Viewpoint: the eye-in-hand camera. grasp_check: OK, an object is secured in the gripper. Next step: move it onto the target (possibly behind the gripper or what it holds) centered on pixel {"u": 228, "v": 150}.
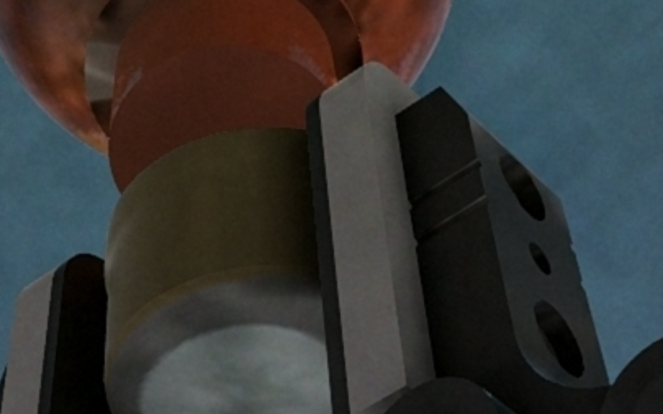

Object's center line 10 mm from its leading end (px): (269, 322)
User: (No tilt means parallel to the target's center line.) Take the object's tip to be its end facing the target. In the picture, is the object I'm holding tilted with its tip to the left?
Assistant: No
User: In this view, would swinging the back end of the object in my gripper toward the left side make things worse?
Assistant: Yes
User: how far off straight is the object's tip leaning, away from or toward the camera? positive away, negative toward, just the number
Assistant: -12°
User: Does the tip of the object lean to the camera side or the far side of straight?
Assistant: It leans to the camera side, by 12°.
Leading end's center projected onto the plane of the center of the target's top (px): (260, 162)
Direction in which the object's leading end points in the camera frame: [-0.07, -0.62, 0.78]
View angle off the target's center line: 31°
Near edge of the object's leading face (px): (259, 125)
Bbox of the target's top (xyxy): [108, 44, 346, 248]
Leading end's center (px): (267, 243)
